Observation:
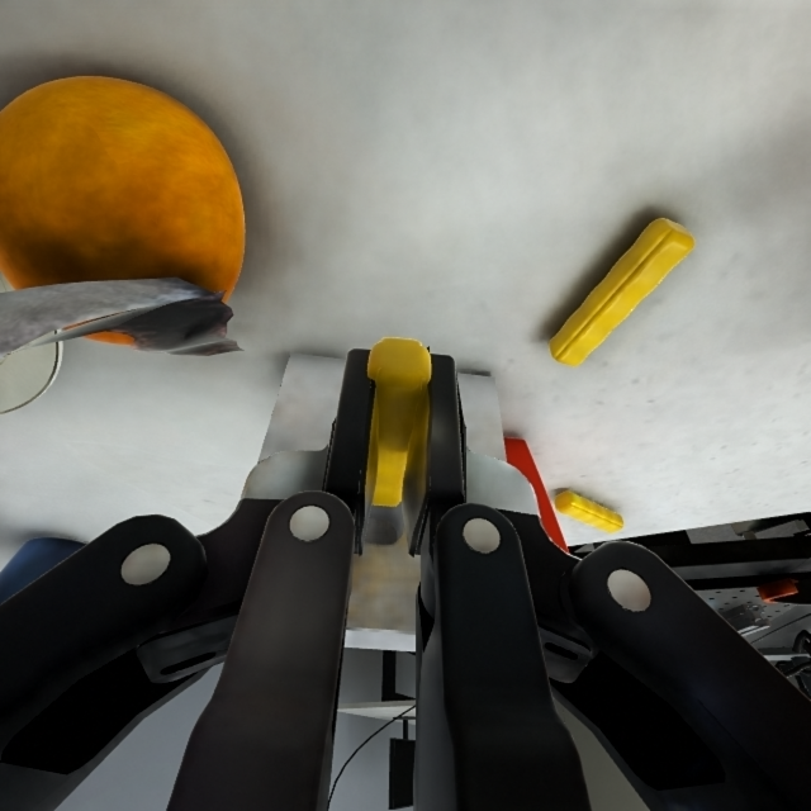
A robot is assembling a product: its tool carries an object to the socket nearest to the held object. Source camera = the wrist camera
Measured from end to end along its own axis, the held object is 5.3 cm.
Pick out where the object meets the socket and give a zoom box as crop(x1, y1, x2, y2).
crop(270, 320, 530, 580)
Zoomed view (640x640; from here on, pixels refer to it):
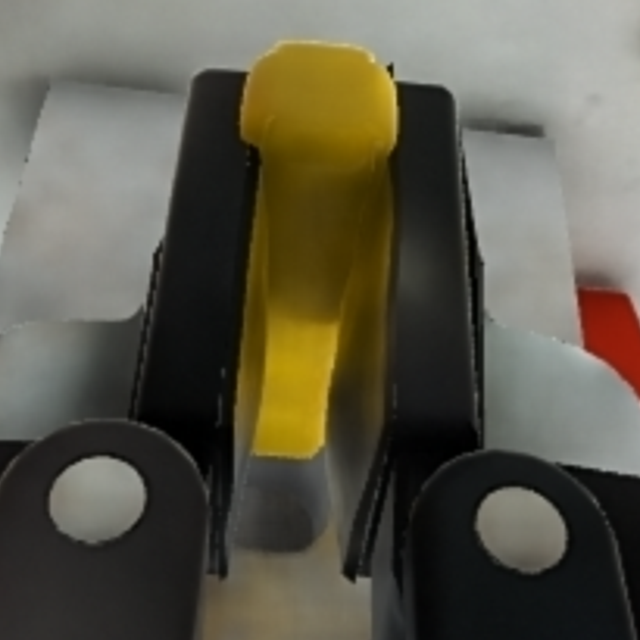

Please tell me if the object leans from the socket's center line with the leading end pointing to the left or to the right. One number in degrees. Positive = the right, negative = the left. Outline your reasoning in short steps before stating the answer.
Leading end at x=281, y=411
50 mm back along its center line: x=323, y=109
If it were straight, that would be at x=340, y=109
The difference has a component of 16.7 px to the left
At about 12.36 px/mm, that's 16.7 / 12.36 = 1.4 mm
Its tail end leans asin(1.4 / 50) = 2° that way, so its leading end points to the right
Answer: 2

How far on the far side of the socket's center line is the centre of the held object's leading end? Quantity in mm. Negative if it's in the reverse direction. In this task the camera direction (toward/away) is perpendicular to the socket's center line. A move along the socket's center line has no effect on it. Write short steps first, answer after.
Leading end at x=281, y=411, socket at x=269, y=488
Gap along the axis ≈ 8.6 mm
Pushed straight in, it lands at x=274, y=446
Its miss has a component of 42.4 px further from the camera
Scale that way ≈ 7.59 px/mm
Offset = 42.4 / 7.59 = 5.6 mm
Answer: 5.6

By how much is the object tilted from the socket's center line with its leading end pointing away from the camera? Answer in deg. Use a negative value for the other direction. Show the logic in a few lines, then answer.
If it were straight, the object would be seen about 29° from end-on
It's seen about 29° from end-on
Its tail end leans 29 - 29 = 0°
Answer: 0
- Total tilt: 2°
